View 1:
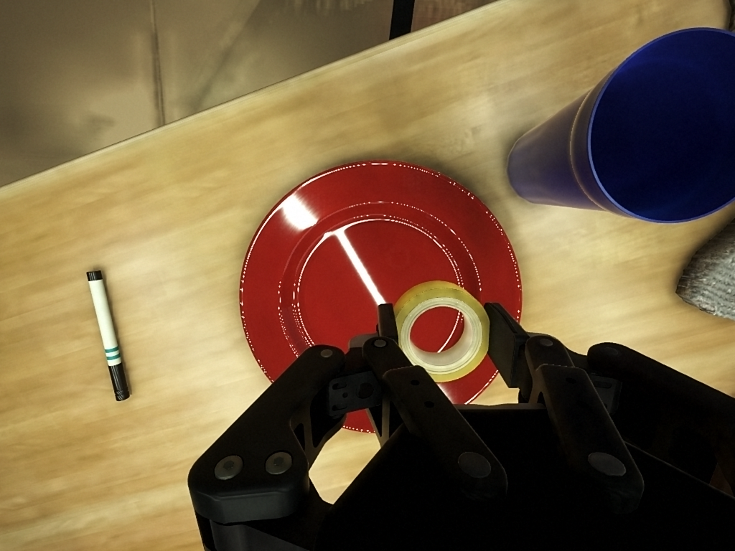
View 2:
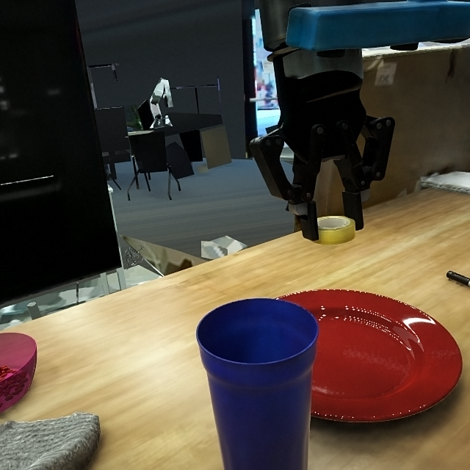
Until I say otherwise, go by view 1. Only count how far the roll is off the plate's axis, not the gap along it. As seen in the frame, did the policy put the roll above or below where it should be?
Above

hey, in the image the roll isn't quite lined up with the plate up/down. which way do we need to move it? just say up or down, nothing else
down

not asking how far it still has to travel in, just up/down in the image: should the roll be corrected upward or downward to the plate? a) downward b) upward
a

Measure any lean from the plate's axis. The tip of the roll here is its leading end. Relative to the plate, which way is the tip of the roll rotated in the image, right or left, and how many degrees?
Left, 3 degrees

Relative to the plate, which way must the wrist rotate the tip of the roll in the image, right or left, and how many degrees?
Right, 3 degrees

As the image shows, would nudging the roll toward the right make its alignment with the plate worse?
Yes
